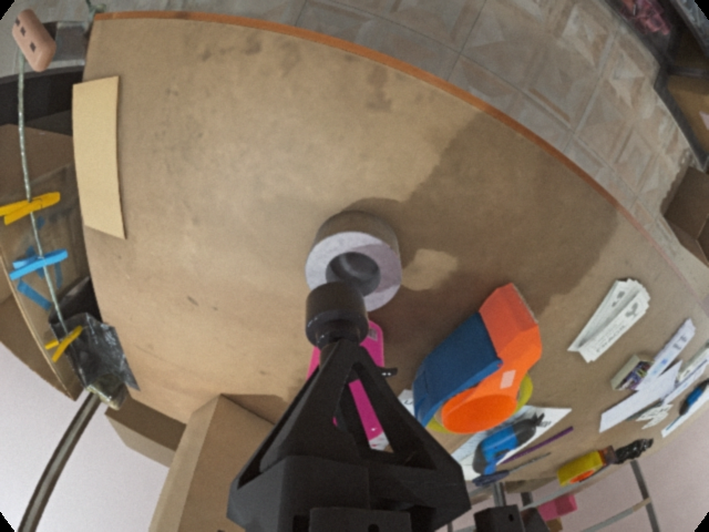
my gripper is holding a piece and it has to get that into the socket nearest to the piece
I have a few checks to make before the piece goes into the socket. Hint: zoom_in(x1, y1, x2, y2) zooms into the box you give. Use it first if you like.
zoom_in(270, 220, 430, 380)
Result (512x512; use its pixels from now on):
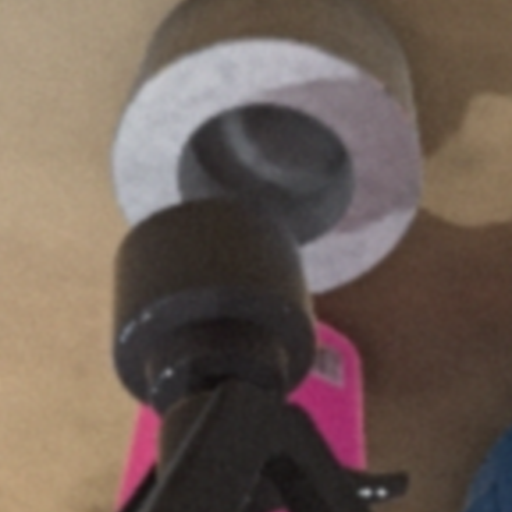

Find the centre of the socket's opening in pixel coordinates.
(265, 181)

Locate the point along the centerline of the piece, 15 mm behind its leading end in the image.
(213, 331)

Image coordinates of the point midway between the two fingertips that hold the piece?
(228, 435)

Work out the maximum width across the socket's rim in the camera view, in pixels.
179

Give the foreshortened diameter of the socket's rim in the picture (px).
147

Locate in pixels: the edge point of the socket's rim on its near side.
(277, 104)

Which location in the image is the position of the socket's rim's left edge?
(176, 168)

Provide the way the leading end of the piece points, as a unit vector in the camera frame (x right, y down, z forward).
[-0.11, -0.59, 0.80]

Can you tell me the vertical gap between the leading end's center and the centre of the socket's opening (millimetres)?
24

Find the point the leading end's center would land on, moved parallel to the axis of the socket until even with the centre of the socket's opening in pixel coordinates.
(220, 198)

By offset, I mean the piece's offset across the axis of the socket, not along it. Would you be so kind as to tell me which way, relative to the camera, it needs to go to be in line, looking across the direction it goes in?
Toward the camera

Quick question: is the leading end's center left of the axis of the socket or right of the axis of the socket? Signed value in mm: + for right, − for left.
-9

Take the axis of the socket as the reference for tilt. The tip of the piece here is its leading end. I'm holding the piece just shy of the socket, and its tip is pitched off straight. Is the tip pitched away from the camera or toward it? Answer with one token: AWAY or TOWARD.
TOWARD

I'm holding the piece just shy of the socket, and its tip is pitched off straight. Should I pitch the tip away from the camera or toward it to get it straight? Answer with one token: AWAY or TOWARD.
AWAY

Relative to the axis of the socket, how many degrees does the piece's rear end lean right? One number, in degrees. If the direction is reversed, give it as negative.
10

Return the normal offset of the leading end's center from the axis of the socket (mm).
10
